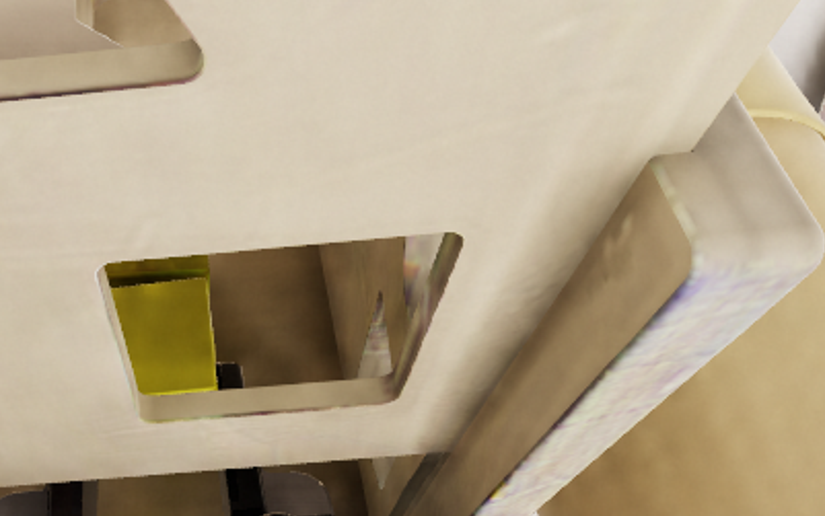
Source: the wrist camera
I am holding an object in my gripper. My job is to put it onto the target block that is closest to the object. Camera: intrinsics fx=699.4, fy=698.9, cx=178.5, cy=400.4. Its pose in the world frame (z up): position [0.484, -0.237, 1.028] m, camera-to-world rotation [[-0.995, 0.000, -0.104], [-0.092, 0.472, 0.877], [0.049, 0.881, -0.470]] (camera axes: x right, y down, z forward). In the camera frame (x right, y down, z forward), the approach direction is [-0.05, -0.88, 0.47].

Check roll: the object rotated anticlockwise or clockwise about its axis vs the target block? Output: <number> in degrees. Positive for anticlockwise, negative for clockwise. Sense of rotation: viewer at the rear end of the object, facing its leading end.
+6

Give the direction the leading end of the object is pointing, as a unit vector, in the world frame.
[0.01, 0.01, -1.00]

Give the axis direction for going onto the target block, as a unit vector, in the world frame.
[0.00, 0.00, -1.00]

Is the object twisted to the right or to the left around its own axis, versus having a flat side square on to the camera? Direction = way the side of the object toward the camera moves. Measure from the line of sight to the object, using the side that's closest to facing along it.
Left

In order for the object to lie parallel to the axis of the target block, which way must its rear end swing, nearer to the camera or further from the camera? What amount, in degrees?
1° further

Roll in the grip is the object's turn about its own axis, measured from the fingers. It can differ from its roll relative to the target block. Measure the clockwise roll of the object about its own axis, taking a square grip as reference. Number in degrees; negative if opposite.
-6

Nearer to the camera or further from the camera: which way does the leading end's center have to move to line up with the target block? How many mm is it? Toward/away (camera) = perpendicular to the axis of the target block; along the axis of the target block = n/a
4.0 mm further

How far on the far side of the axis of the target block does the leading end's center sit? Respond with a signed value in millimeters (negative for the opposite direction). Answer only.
-4.0

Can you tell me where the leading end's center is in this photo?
(148, 322)

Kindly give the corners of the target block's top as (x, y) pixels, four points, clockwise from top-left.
(80, 277), (210, 271), (207, 341), (95, 347)

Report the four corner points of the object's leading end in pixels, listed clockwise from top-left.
(71, 292), (205, 275), (215, 348), (99, 361)

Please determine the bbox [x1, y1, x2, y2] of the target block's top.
[80, 271, 210, 347]

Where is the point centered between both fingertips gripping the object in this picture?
(153, 394)

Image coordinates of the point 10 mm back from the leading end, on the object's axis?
(150, 358)

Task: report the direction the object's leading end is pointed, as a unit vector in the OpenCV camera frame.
[-0.06, -0.88, 0.48]

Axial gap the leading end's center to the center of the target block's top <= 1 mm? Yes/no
No

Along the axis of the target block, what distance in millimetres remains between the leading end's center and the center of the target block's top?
5.6 mm

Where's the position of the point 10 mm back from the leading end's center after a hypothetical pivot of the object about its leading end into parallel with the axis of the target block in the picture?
(149, 358)

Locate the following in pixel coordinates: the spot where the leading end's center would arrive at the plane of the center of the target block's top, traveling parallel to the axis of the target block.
(147, 302)

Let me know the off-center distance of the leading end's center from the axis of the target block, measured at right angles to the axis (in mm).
4.0
